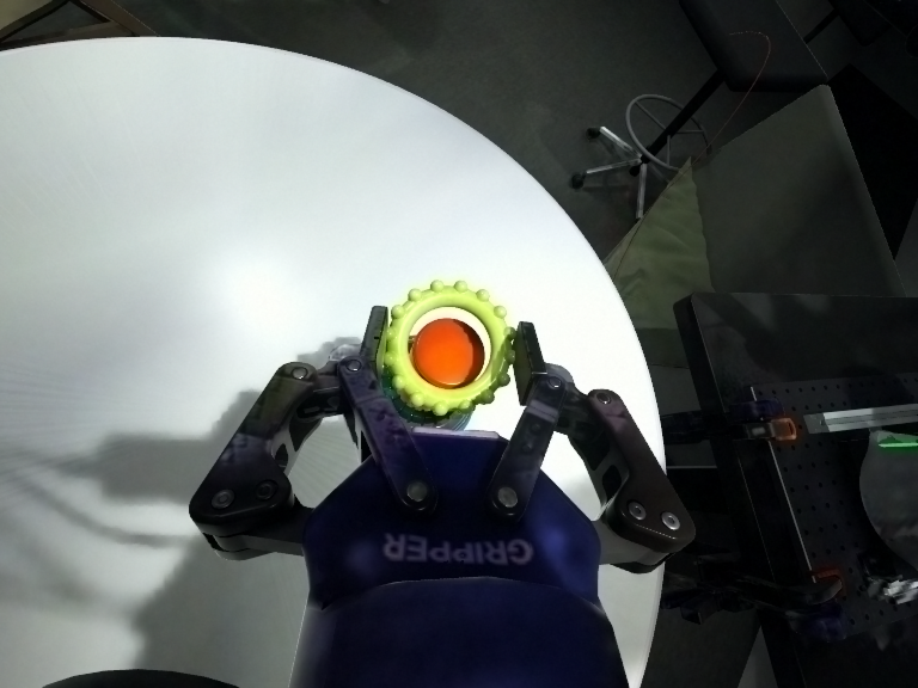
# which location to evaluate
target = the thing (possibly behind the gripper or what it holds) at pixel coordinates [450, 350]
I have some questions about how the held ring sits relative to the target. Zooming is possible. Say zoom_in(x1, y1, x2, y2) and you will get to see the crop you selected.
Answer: zoom_in(330, 230, 520, 420)
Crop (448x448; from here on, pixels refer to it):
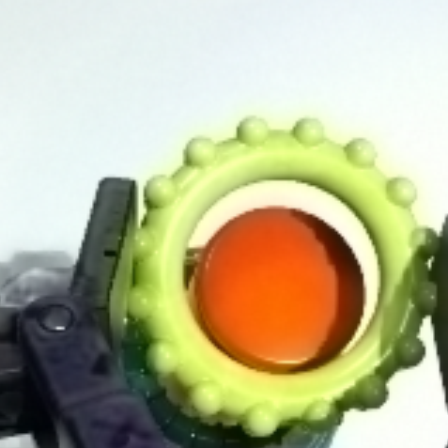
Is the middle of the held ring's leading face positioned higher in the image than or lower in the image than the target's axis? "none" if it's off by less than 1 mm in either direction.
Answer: lower
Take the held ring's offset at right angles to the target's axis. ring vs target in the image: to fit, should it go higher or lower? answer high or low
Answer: high
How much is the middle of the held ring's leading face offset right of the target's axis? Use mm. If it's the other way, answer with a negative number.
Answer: -3
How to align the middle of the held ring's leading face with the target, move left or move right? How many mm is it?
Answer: right, 3 mm
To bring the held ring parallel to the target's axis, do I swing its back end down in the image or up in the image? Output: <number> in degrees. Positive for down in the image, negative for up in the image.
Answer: -9.4
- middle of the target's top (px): x=285, y=284
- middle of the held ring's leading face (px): x=279, y=280
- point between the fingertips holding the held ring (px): x=287, y=212
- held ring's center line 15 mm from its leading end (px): x=287, y=270
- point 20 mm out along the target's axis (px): x=306, y=256
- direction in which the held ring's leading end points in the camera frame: [-0.13, 0.15, 0.98]
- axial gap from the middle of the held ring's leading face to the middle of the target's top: 8 mm
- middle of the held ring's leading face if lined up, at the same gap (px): x=292, y=274
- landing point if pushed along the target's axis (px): x=272, y=290
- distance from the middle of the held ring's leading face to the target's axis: 4 mm
